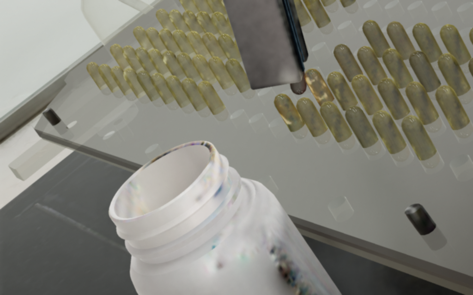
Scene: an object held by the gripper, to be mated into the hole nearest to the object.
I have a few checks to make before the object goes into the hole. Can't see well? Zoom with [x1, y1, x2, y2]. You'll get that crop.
[260, 50, 360, 150]
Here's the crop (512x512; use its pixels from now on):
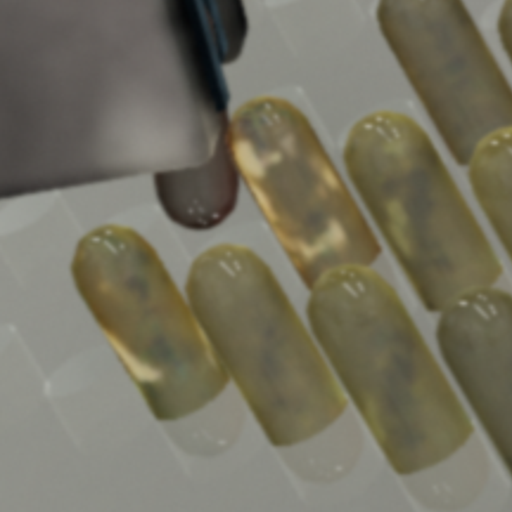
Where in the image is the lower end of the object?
(204, 225)
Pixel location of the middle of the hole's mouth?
(229, 246)
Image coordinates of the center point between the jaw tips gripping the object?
(102, 108)
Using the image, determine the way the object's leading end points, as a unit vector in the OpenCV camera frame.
[0.18, 0.85, 0.50]
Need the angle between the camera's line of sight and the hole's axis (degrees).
67.8°
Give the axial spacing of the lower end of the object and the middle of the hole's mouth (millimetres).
3 mm
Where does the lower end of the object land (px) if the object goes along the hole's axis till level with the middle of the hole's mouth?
(226, 262)
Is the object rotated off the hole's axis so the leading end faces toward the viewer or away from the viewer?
Away
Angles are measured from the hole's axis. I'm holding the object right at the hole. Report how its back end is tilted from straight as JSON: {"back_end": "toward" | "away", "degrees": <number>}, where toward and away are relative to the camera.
{"back_end": "toward", "degrees": 7.6}
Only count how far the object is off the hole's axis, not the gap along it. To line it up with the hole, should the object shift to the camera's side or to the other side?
the other side
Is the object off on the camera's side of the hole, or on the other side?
the camera's side
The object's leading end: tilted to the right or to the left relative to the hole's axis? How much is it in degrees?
Left, 18.3°
